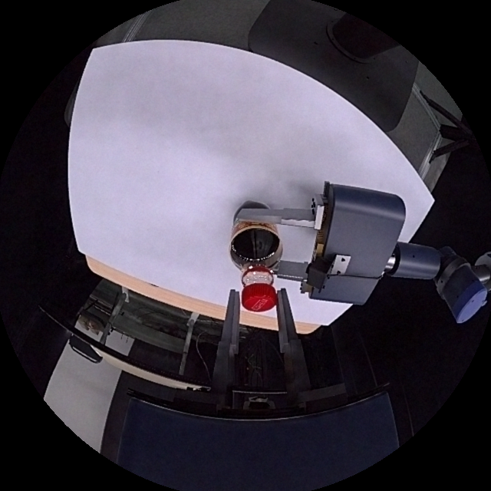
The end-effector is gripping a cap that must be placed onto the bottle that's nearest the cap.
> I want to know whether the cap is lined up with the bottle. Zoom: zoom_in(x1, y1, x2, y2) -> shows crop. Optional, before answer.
zoom_in(220, 240, 320, 340)
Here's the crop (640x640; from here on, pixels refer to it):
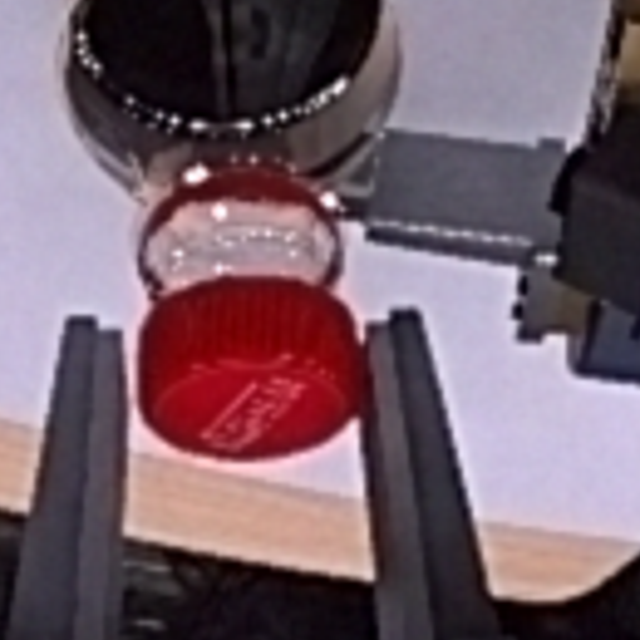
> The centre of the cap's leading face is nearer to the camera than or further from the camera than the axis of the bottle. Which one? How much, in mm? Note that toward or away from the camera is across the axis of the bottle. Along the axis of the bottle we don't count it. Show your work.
Leading end at (247,336), bottle at (244,326)
Gap along the axis ≈ 3.5 mm
Pushed straight on, it lands at (246,317)
Its miss has a component of 9.1 px nearer to the camera
Scale that way ≈ 4.68 px/mm
Offset = 9.1 / 4.68 = 1.9 mm
=> Nearer, 1.9 mm
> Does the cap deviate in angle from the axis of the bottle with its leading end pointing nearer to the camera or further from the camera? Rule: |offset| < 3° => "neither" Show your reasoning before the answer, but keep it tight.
If it were straight, the cap would be seen about 50° from end-on
It's seen about 56° from end-on
Its back end leans 56 - 50 = 6° further from the camera, so its leading end points nearer to the camera
=> Nearer
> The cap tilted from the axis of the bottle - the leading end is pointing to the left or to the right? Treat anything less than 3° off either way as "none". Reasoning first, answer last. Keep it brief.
Leading end at (247,336)
10 mm back along its center line: (249,399)
If it were straight, that would be at (251,395)
The difference has a component of 1.7 px to the left
At about 7.75 px/mm, that's 1.7 / 7.75 = 0.2 mm
Its back end leans asin(0.2 / 10) = 1° that way, so its leading end points to the right
=> none
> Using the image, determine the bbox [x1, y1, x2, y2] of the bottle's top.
[153, 264, 334, 380]
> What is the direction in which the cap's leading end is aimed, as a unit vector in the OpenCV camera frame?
[0.02, -0.65, 0.76]
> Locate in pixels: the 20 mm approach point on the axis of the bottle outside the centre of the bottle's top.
(251,444)
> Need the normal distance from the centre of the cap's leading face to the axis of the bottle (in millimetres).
2.0 mm
